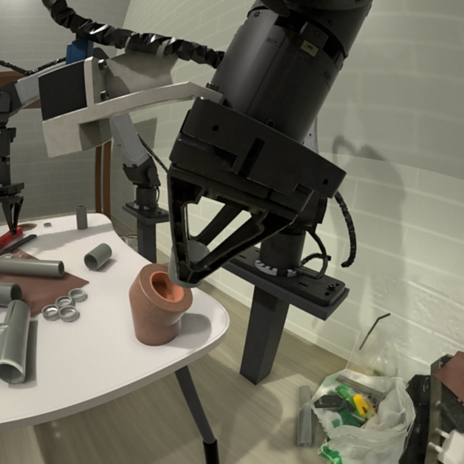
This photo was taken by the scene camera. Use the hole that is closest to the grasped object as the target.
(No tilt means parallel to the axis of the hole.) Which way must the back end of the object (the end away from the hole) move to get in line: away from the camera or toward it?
Away from the camera

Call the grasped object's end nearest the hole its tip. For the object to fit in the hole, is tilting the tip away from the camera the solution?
No

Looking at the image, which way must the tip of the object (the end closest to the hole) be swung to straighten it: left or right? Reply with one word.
left

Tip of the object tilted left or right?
Right

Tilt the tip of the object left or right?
Left

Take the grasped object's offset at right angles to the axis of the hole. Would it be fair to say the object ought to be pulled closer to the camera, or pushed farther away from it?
pushed

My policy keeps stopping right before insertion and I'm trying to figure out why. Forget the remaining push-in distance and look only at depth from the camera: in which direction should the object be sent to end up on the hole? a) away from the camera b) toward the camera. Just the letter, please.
a

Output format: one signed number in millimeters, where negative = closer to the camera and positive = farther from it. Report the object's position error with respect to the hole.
-17
